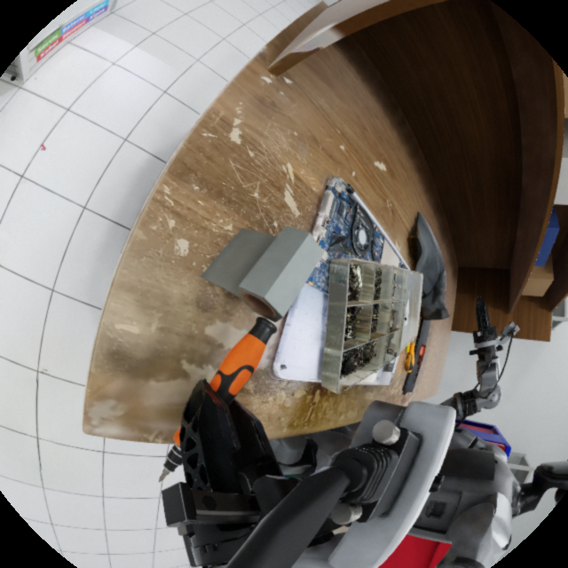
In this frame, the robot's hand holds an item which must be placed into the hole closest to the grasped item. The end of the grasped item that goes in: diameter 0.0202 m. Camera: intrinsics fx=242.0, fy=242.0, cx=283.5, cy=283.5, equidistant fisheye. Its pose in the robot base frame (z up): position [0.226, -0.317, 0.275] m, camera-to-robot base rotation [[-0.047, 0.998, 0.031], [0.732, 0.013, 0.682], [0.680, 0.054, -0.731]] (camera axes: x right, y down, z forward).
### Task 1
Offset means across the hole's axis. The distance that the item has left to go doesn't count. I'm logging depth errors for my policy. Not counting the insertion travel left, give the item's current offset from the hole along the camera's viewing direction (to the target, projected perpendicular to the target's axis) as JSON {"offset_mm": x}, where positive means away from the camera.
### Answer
{"offset_mm": 10}

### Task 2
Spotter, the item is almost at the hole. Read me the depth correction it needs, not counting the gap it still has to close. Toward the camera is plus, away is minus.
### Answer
+10 mm

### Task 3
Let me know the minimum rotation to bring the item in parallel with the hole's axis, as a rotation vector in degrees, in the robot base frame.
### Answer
[-1, -1, 0]

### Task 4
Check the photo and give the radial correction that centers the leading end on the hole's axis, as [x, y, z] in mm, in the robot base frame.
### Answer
[-9.9, -11.6, 1.5]

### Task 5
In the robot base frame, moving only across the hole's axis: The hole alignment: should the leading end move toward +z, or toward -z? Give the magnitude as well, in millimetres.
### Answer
2 mm +z

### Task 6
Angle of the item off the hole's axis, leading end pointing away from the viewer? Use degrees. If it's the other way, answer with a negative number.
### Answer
-1

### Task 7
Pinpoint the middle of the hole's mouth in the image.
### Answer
(258, 305)

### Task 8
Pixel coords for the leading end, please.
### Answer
(268, 322)

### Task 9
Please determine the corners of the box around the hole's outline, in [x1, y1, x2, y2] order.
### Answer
[243, 293, 273, 316]

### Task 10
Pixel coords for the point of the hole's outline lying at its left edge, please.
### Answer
(243, 295)

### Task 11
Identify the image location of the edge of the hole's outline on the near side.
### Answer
(260, 300)

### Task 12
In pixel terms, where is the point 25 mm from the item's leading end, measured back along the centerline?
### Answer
(247, 353)

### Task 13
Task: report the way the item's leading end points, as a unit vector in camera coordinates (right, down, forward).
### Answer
[0.52, -0.75, 0.40]

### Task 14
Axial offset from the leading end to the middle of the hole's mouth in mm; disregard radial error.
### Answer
2 mm

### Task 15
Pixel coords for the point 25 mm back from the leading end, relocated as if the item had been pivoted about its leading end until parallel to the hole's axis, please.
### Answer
(247, 353)

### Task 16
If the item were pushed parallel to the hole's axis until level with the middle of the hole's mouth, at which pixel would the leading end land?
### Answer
(270, 319)
